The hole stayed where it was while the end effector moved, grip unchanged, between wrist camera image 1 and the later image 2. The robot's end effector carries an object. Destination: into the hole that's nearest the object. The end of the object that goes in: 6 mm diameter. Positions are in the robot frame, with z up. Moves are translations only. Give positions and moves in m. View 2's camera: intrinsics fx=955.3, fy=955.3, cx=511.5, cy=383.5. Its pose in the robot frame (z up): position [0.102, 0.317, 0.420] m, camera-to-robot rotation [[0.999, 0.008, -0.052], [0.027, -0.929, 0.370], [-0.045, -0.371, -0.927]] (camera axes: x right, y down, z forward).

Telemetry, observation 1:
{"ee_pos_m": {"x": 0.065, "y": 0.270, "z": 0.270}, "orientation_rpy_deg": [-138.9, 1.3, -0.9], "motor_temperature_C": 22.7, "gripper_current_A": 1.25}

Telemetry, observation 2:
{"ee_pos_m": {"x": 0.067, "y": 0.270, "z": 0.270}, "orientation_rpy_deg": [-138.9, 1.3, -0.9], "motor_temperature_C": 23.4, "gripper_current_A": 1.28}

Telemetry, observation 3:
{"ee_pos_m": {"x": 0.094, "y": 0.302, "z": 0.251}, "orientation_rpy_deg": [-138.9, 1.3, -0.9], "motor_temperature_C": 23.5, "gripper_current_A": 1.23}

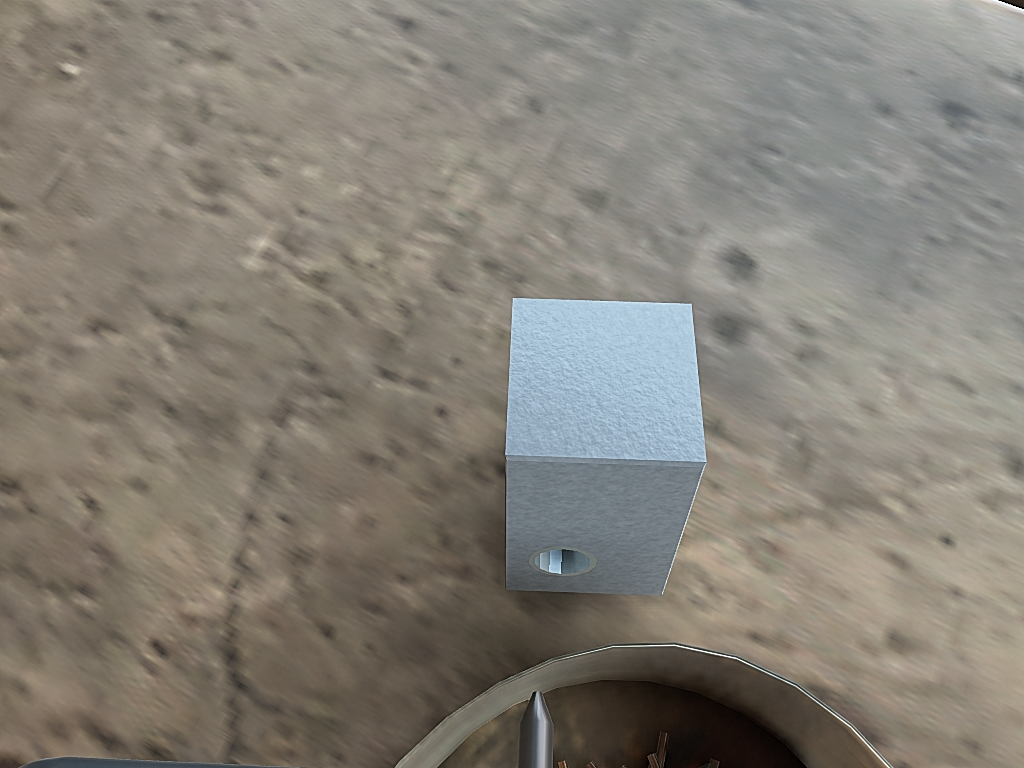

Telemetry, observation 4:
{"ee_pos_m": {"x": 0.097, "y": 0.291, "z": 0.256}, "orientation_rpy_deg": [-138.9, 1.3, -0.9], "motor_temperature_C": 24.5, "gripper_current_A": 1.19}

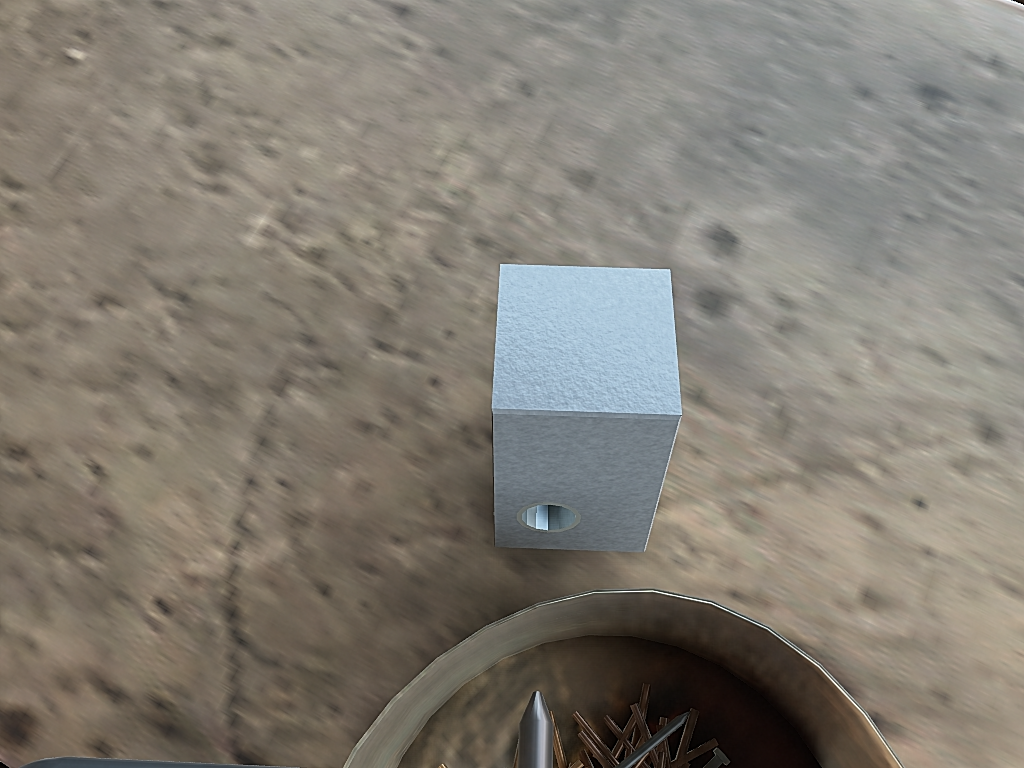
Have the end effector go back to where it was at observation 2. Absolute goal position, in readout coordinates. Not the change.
{"x": 0.067, "y": 0.270, "z": 0.270}
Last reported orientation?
[-138.9, 1.3, -0.9]
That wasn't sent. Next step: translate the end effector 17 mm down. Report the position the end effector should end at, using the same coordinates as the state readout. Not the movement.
{"x": 0.097, "y": 0.291, "z": 0.239}
